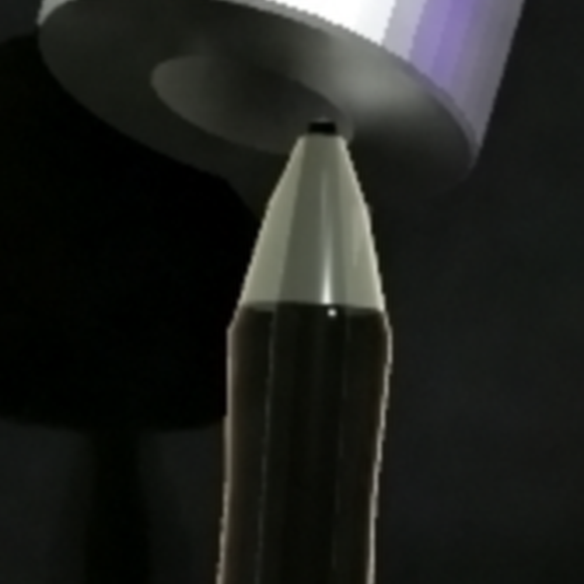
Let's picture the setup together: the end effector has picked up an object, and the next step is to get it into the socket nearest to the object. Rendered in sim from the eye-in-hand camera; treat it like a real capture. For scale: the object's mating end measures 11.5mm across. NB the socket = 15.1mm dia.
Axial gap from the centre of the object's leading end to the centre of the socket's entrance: 0 mm
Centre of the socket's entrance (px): (251,108)
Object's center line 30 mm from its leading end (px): (297,541)
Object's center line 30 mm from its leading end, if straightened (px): (196,520)
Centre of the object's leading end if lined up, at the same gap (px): (250,112)
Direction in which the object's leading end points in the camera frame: [0.06, -1.00, -0.02]
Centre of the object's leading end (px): (322,117)
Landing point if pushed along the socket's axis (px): (323,114)
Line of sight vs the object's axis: 79 deg
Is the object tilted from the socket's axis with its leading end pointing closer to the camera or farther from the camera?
Closer
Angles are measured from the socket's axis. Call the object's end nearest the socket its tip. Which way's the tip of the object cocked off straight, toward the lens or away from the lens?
Toward
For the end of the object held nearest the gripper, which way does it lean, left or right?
right
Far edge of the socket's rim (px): (242,145)
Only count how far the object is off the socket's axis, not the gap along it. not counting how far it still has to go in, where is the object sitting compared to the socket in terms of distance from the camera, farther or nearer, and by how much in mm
nearer, 3 mm
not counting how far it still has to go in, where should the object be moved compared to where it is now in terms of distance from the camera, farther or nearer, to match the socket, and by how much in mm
farther, 3 mm
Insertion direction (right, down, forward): [0.30, -0.94, 0.16]
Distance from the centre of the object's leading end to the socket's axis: 6 mm
